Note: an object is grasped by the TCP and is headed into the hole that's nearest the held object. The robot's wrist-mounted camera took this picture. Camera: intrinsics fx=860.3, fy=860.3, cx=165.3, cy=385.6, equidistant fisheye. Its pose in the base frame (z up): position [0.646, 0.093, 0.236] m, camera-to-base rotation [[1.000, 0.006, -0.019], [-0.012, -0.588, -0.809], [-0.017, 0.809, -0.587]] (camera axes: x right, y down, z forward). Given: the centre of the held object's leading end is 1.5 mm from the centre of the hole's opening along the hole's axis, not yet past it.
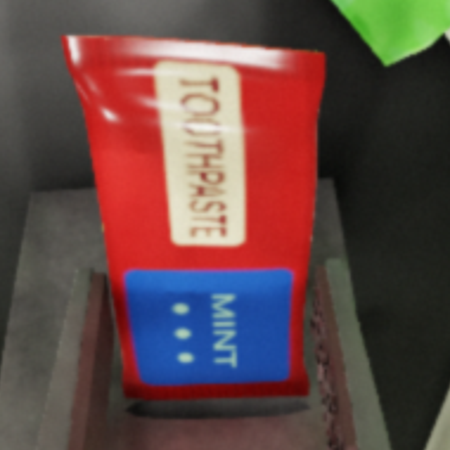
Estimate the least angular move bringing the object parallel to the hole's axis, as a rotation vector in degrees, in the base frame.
[0, 0, -1]
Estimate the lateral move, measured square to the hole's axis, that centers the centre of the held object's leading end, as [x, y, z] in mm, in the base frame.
[0.1, 0.0, 2.4]
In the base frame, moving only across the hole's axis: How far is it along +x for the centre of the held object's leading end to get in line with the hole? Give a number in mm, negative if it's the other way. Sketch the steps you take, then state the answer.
Move right ≈ 0.1 mm, along [1.00, 0.07, -0.02]
Move to the far side ≈ -2.4 mm, along [-0.02, 0.00, -1.00]
x: 0.1 × 1.0 + -2.4 × -0.02 = 0.1 mm
Answer: 0.1
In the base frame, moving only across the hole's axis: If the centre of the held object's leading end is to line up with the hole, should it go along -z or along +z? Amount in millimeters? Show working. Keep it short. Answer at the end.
Move right ≈ 0.1 mm, along [1.00, 0.07, -0.02]
Move to the far side ≈ -2.4 mm, along [-0.02, 0.00, -1.00]
z: 0.1 × -0.02 + -2.4 × -1.0 = 2.4 mm
Answer: +z, 2.4 mm
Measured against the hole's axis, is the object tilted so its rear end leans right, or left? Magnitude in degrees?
left, 1°
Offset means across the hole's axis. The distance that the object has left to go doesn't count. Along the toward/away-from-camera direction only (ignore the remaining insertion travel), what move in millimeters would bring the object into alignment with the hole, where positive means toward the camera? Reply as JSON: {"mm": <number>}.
{"mm": 2.4}
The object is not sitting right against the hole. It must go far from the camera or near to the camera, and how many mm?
Near to the camera, by 2.4 mm.
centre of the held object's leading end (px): [216, 397]
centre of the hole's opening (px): [217, 408]
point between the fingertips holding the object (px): [210, 300]
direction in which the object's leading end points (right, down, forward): [0.09, 0.59, 0.80]
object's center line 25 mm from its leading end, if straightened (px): [213, 336]
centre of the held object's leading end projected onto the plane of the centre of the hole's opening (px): [216, 400]
